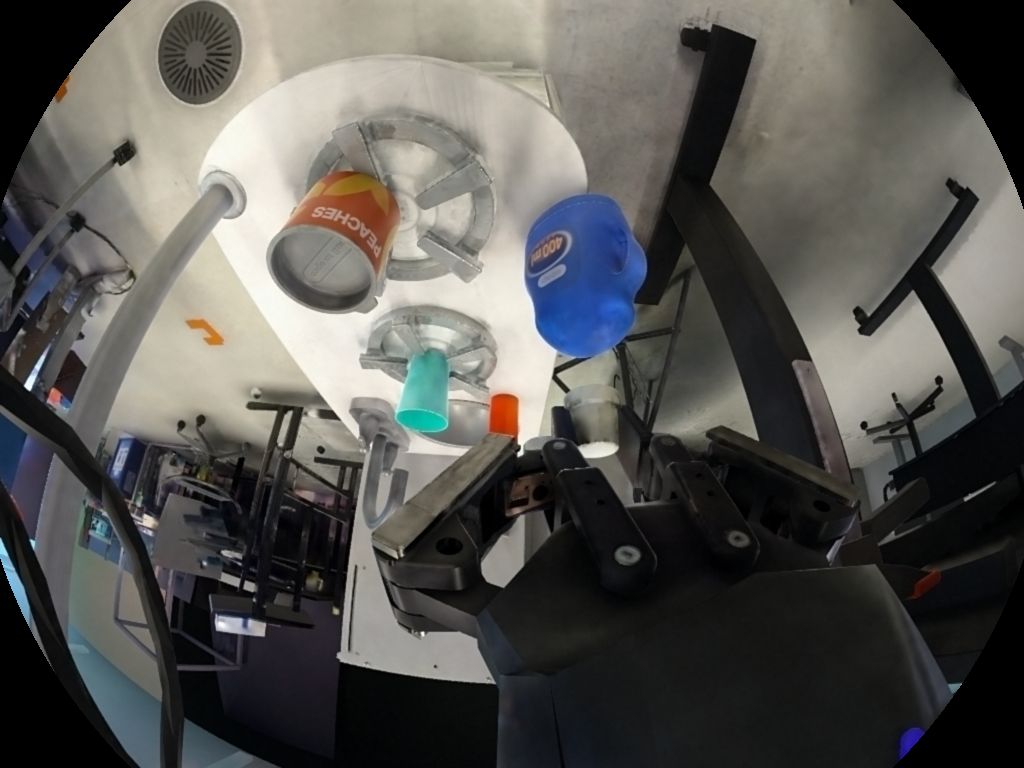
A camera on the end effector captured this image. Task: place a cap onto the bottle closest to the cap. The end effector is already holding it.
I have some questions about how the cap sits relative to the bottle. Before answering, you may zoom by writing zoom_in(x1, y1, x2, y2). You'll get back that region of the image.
zoom_in(520, 290, 690, 460)
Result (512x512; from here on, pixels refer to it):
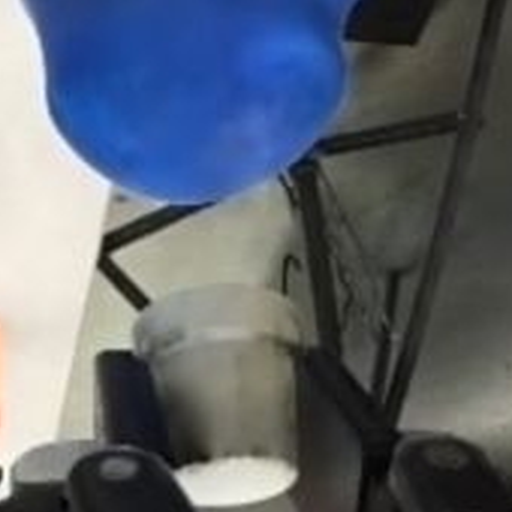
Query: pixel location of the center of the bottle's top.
(218, 175)
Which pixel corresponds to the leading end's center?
(215, 325)
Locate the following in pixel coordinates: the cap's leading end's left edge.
(130, 334)
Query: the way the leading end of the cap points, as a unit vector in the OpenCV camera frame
[0.01, -0.86, 0.51]
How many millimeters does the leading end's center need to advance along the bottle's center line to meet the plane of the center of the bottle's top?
31 mm
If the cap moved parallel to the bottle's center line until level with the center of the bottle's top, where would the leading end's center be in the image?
(199, 158)
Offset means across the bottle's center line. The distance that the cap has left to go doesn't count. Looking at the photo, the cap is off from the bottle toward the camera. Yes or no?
Yes
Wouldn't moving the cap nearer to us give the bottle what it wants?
No
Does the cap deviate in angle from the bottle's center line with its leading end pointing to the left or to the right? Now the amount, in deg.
1° left
